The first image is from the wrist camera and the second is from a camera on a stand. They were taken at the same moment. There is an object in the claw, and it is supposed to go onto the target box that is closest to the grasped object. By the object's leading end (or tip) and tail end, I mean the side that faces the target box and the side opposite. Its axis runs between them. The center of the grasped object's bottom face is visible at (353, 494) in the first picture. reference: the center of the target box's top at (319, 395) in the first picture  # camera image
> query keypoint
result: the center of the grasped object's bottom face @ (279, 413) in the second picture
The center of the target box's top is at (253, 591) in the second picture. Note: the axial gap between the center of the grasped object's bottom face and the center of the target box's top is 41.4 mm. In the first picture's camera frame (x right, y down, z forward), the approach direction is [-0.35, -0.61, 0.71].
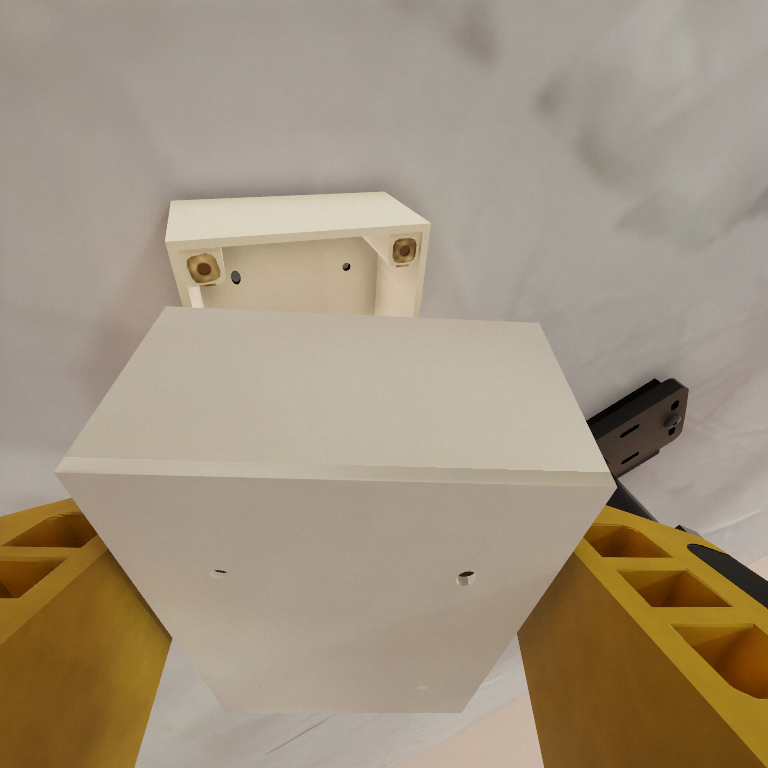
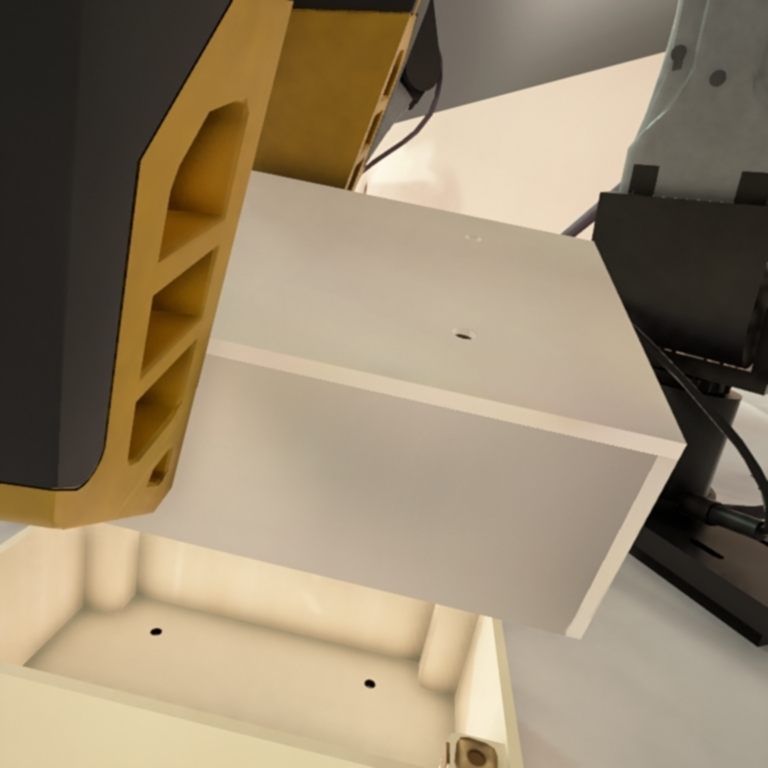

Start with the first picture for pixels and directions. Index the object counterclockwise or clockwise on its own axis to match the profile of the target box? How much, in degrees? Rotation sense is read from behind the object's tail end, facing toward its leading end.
0°

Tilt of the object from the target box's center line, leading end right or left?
right

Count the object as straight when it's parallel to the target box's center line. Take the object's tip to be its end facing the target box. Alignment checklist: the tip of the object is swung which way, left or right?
right

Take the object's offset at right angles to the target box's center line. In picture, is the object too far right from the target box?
No

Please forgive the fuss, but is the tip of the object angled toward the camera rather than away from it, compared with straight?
No

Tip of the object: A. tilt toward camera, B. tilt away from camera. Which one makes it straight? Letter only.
A
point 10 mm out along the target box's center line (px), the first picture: (326, 415)
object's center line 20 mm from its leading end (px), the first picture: (349, 568)
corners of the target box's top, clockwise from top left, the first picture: (163, 241), (431, 222), (399, 475), (240, 517)
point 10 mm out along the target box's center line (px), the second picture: (259, 551)
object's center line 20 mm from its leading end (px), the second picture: (285, 324)
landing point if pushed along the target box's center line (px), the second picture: (252, 594)
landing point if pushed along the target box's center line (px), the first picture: (316, 396)
